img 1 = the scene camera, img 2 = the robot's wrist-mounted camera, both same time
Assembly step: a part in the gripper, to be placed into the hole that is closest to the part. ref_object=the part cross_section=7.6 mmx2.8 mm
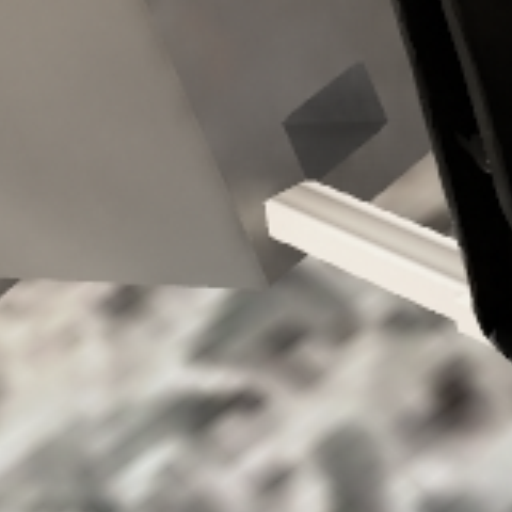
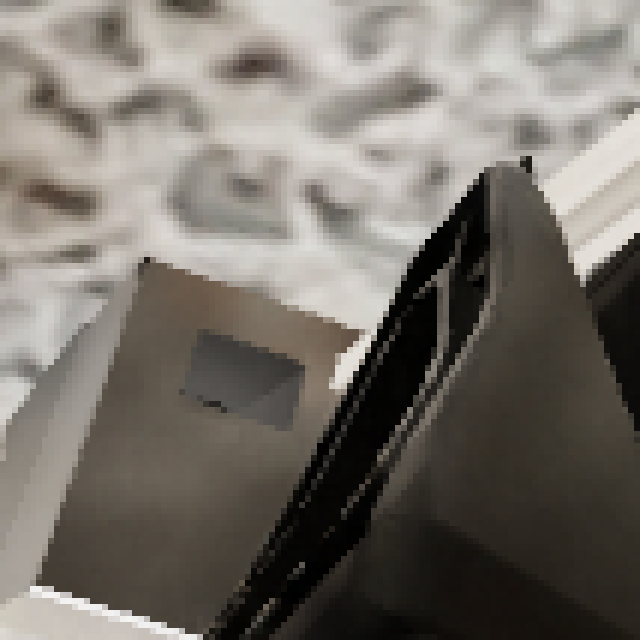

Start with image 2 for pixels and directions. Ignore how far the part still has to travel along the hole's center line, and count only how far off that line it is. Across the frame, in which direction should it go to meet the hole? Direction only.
left

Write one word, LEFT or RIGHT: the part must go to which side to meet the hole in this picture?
LEFT

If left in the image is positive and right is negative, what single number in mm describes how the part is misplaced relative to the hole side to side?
-10.7 mm

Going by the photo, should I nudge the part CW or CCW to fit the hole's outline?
Nudge it 7° CCW.

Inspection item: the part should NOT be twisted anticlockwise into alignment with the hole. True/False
False

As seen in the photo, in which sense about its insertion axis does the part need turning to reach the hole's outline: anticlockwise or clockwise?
anticlockwise

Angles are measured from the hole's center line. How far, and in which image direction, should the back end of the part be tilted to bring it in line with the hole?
12° to the left

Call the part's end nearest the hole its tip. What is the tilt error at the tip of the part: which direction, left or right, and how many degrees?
Left, 12°

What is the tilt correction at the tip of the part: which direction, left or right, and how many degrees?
Right, 12°

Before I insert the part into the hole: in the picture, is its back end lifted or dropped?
Lifted

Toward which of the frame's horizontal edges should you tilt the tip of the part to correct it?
Toward the top edge
